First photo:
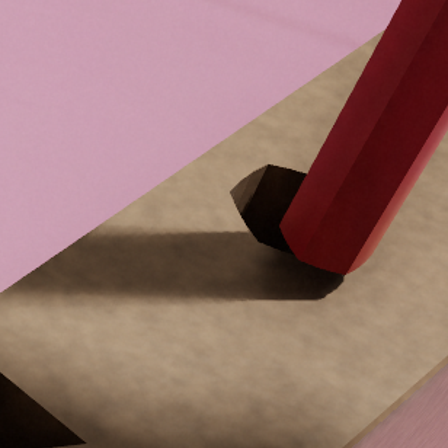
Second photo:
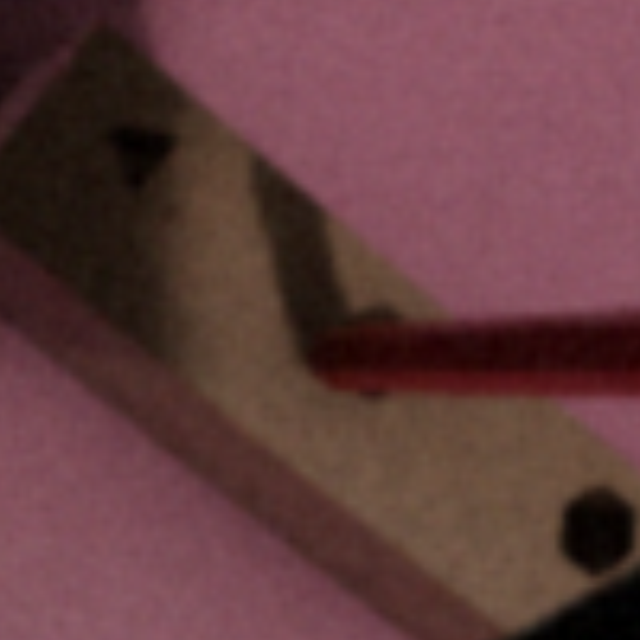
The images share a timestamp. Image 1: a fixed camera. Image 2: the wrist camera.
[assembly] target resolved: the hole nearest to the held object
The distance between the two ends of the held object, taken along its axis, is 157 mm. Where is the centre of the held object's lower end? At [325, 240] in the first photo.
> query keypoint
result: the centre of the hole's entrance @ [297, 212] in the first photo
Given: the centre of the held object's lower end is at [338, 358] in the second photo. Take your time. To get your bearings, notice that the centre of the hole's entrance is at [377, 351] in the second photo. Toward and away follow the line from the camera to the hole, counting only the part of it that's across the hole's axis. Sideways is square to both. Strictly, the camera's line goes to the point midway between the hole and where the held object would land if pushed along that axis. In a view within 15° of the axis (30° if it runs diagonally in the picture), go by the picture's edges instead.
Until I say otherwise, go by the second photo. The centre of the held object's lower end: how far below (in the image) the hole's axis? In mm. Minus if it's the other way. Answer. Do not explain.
0.4

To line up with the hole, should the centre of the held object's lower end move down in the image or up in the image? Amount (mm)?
up, 0.4 mm

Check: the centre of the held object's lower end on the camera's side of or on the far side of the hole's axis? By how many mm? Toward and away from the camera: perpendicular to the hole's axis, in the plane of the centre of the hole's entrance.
camera's side, 6.8 mm

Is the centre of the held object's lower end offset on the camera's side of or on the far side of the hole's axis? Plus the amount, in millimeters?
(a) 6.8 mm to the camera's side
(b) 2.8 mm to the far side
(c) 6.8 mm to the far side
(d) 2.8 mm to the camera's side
a

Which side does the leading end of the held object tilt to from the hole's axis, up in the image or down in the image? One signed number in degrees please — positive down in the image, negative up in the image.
-1
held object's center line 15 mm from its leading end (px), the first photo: [397, 114]
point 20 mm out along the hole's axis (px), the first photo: [384, 45]
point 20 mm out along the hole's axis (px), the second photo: [436, 346]
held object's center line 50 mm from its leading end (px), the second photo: [506, 355]
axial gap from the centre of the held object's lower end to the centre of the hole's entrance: 3.3 mm
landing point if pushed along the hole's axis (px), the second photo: [329, 359]
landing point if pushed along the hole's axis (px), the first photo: [311, 265]
